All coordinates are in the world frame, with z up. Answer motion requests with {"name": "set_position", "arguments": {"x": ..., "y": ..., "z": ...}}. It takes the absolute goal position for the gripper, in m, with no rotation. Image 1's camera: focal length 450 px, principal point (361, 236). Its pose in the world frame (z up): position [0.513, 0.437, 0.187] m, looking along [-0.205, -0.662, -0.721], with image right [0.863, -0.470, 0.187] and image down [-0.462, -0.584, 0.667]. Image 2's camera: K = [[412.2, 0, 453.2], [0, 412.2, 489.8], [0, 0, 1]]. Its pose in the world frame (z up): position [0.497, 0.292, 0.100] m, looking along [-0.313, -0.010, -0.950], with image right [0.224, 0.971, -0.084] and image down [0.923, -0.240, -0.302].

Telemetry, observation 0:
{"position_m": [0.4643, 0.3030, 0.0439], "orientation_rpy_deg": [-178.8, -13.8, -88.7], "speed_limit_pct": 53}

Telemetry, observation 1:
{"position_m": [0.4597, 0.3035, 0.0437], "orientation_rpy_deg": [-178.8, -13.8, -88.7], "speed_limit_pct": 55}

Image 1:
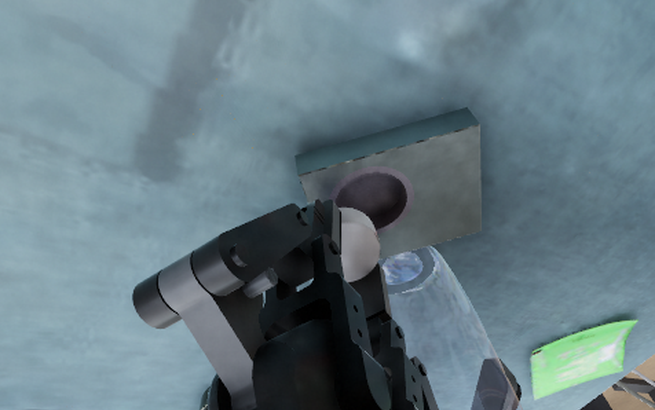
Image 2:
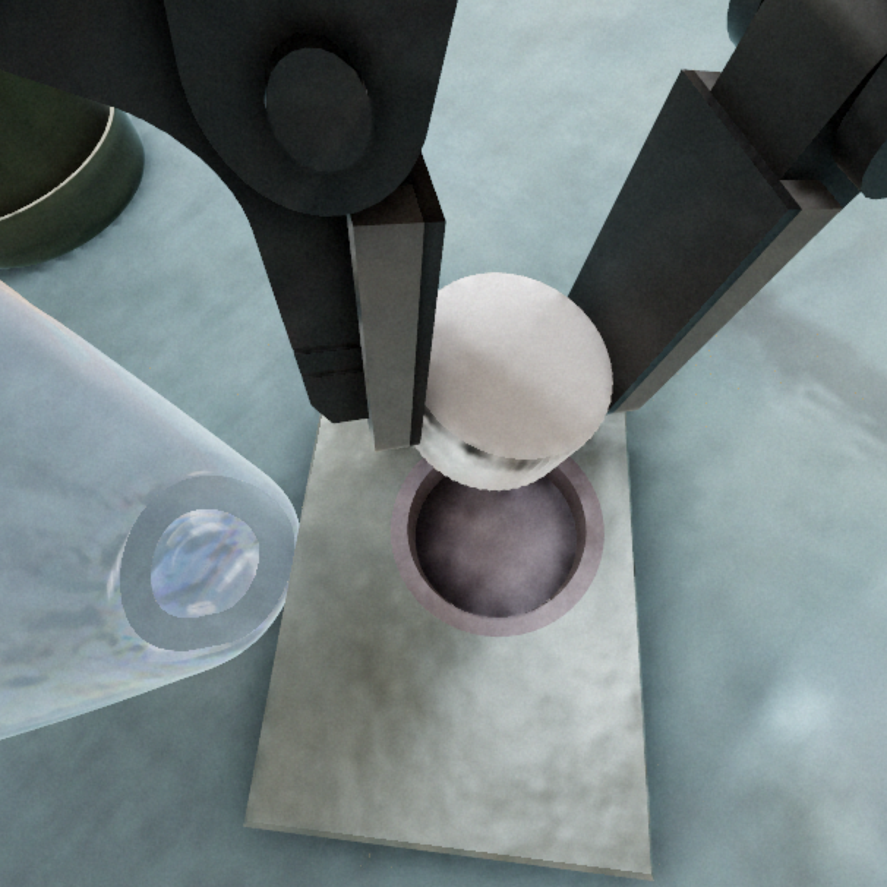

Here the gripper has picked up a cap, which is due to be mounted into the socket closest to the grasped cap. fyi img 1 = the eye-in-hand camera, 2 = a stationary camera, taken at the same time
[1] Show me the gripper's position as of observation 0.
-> [0.4643, 0.3030, 0.0439]

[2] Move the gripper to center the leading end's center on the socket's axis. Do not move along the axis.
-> {"name": "set_position", "arguments": {"x": 0.4776, "y": 0.3003, "z": 0.0437}}
